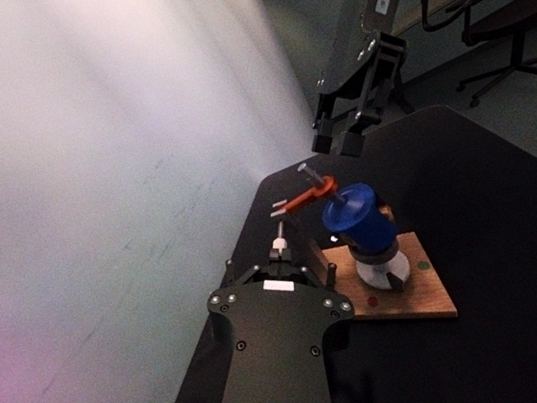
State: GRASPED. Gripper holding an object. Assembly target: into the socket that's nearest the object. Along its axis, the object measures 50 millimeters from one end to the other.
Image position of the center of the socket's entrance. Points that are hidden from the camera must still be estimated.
[281, 220]
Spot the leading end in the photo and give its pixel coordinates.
[281, 223]
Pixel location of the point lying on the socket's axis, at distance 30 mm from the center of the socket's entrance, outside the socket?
[278, 240]
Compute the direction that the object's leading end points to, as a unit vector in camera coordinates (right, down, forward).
[0.10, -0.62, 0.78]
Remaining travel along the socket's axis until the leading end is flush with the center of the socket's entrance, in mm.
1.3 mm
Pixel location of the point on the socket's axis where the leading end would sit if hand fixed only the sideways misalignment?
[281, 220]
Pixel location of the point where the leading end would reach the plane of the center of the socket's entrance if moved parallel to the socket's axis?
[281, 222]
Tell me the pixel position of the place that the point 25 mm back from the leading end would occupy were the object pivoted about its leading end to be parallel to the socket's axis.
[278, 240]
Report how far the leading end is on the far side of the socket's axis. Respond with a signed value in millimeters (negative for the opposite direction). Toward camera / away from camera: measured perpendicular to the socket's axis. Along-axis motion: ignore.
3.7
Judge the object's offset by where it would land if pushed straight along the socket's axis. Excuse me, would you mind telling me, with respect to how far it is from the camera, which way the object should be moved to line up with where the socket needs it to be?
Nearer the camera
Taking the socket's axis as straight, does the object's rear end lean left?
No
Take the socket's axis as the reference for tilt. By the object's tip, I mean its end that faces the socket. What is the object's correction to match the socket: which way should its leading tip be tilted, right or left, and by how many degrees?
Right, 4 degrees
